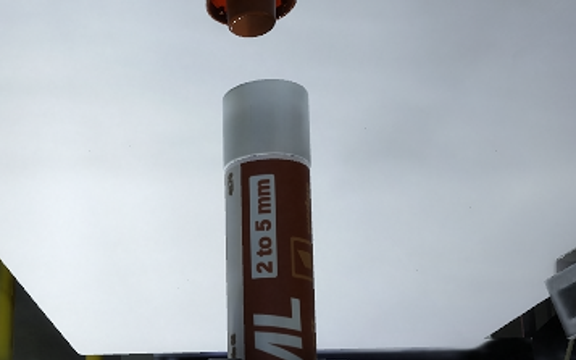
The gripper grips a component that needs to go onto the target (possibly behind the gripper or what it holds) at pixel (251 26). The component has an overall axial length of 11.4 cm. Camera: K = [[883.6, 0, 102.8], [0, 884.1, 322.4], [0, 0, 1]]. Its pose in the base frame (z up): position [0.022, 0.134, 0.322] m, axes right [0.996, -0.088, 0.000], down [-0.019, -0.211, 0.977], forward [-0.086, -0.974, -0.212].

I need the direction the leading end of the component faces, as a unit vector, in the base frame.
[0.01, 0.02, -1.00]
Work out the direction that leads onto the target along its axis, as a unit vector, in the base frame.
[0.00, 0.00, -1.00]
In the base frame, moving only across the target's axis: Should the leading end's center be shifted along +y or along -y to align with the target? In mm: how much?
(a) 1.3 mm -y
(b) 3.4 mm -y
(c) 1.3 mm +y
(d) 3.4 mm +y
d
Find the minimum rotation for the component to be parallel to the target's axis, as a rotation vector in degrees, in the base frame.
[-1, 1, 0]
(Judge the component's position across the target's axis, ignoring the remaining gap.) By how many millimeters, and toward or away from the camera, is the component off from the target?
3.6 mm away from the camera.
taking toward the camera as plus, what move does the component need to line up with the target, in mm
+3.6 mm
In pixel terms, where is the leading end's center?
(265, 97)
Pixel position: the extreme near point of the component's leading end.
(264, 78)
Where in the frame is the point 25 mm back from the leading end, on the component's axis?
(268, 212)
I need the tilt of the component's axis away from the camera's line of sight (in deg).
65
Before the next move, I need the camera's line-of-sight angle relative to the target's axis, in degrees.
60
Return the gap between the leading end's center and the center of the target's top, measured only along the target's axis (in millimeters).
14.5
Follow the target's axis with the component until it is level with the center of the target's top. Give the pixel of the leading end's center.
(262, 34)
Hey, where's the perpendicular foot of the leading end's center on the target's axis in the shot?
(254, 90)
